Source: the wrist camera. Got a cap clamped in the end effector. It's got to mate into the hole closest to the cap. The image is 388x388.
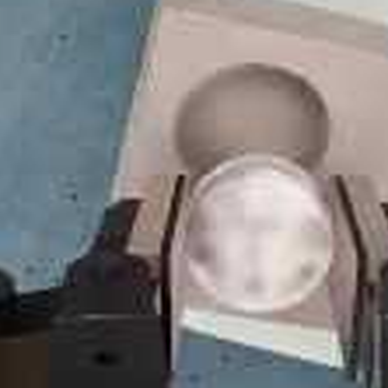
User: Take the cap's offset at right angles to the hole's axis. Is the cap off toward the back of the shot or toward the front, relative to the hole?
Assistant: Toward the back

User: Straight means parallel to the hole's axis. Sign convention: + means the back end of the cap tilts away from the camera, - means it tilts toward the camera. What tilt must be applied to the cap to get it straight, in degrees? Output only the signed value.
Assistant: +21

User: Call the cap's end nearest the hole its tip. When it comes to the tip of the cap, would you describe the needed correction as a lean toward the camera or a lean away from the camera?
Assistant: Toward

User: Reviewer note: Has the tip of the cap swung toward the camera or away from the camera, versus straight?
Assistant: The tip has swung 21° away from the camera.
